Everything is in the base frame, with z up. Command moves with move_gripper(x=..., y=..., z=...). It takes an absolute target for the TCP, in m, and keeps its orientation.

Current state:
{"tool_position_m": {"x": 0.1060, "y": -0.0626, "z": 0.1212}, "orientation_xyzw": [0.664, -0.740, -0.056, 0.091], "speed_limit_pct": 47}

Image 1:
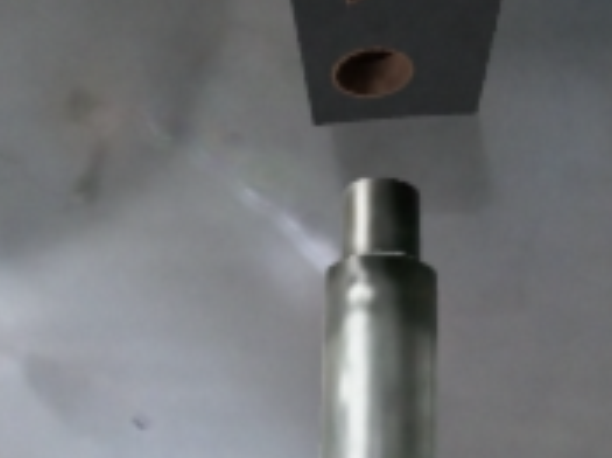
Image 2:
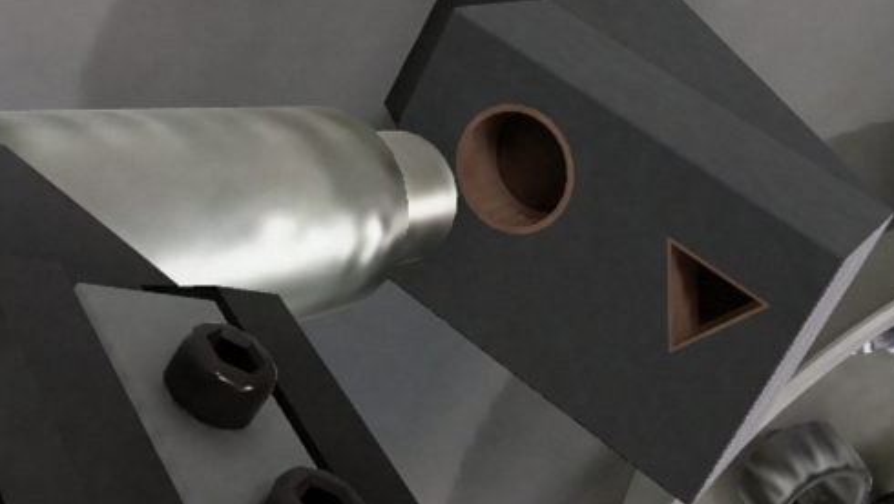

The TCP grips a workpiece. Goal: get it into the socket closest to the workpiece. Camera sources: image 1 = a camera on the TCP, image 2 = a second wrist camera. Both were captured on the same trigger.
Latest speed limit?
47%

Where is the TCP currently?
{"x": 0.1060, "y": -0.0626, "z": 0.1212}
